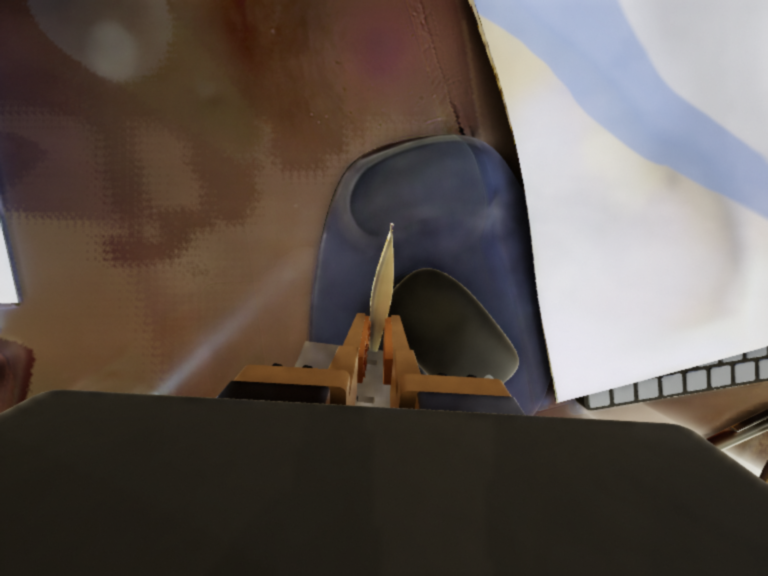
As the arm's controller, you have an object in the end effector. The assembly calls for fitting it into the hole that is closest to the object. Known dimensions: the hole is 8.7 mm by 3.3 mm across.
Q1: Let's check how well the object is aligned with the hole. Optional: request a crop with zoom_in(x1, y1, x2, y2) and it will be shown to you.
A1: zoom_in(320, 280, 420, 380)
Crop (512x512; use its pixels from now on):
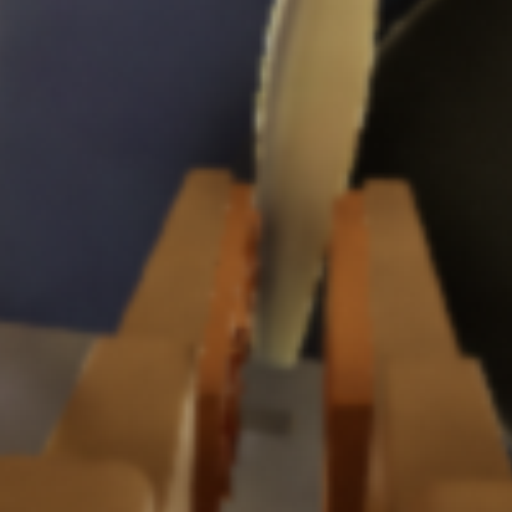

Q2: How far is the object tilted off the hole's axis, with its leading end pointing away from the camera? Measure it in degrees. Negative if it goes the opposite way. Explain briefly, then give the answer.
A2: Leading end at (273, 361)
30 mm back along its center line: (308, 124)
If it were straight, that would be at (307, 141)
The difference has a component of 18.1 px further from the camera
At about 6.81 px/mm, that's 18.1 / 6.81 = 2.7 mm
Its rear end leans asin(2.7 / 30) = 5° that way, so its leading end points nearer to the camera
Answer: -5

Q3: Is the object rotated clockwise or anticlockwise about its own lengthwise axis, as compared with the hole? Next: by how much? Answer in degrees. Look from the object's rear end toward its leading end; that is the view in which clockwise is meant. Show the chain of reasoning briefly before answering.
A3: Across its leading end, its midline runs from (251, 360) to (296, 362)
Matched to the hole, that would run from (251, 358) to (296, 364)
So it's rolled about 7° anticlockwise
Answer: 7 deg anticlockwise

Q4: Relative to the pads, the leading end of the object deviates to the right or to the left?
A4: Left

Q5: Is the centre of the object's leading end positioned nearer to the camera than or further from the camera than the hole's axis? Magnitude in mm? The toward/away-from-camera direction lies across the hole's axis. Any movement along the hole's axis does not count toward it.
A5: 0.1 mm further

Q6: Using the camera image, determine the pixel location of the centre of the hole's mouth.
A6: (256, 420)

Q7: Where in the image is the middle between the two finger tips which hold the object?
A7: (295, 238)

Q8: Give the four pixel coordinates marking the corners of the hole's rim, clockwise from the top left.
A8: (218, 403), (297, 412), (295, 437), (215, 427)

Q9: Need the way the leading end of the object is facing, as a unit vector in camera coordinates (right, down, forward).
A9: [-0.13, 0.86, 0.49]

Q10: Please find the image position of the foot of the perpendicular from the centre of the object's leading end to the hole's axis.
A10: (265, 361)

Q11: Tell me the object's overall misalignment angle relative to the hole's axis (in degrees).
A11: 5

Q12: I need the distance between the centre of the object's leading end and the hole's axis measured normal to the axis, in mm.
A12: 0.9
